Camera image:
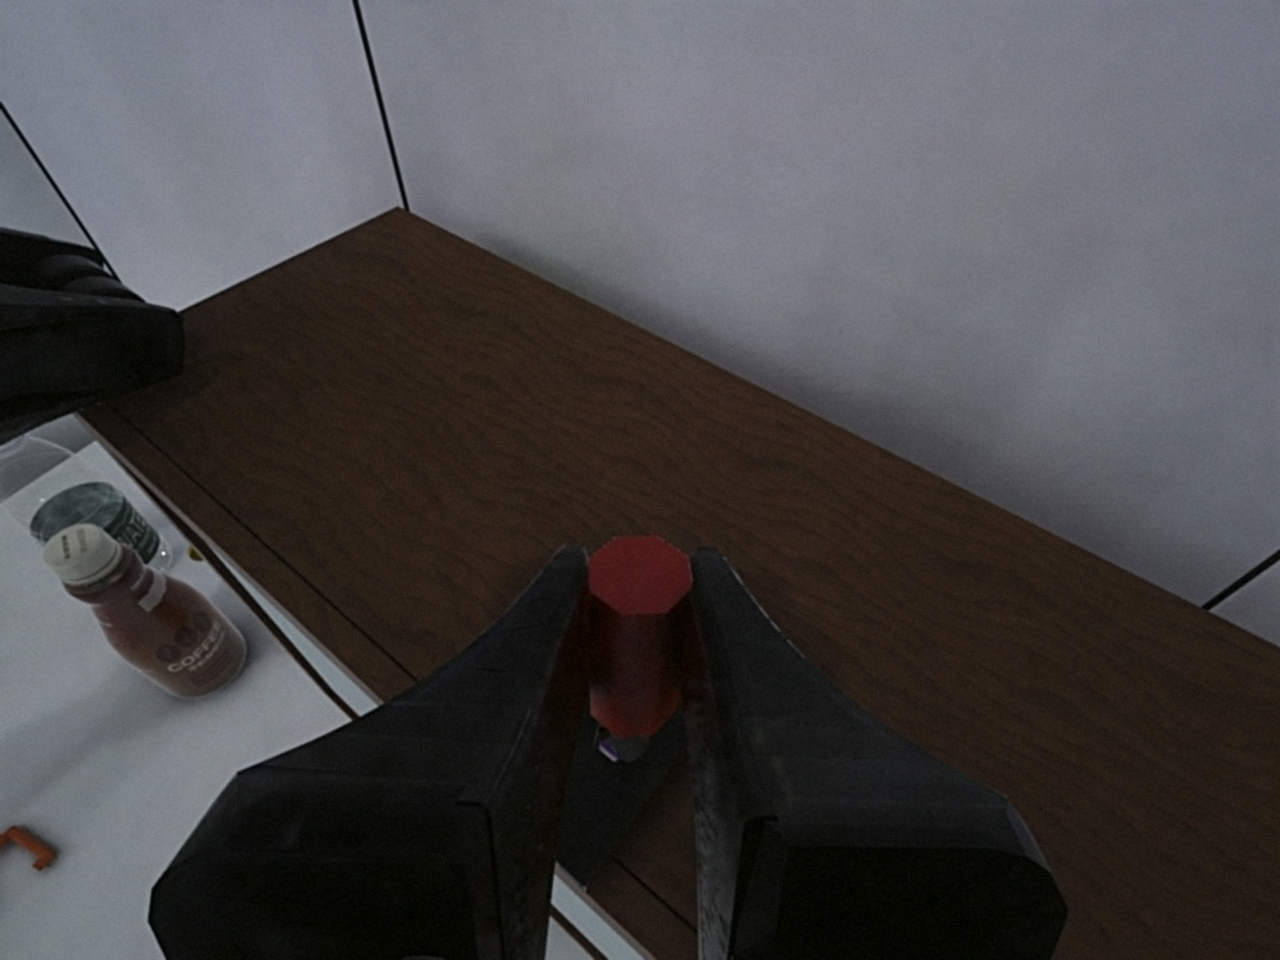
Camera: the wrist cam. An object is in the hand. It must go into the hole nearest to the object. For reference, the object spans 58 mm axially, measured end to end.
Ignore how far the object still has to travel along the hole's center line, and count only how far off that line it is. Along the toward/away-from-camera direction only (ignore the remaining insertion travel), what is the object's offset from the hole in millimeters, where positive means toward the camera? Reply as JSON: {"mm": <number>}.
{"mm": 4.8}
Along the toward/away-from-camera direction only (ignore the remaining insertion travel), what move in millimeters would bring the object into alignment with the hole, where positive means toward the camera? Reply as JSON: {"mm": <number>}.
{"mm": -4.8}
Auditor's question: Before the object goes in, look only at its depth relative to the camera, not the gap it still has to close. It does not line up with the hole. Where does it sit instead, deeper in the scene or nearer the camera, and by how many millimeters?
Nearer the camera, 4.8 mm
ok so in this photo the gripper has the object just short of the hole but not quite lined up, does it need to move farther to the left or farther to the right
farther to the left
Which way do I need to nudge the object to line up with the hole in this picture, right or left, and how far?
Left, 2.5 mm
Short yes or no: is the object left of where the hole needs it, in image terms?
No
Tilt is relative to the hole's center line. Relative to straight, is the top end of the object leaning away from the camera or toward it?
It leans 9 degrees away from the camera.
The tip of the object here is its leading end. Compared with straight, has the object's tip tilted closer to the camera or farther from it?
Closer to the camera.
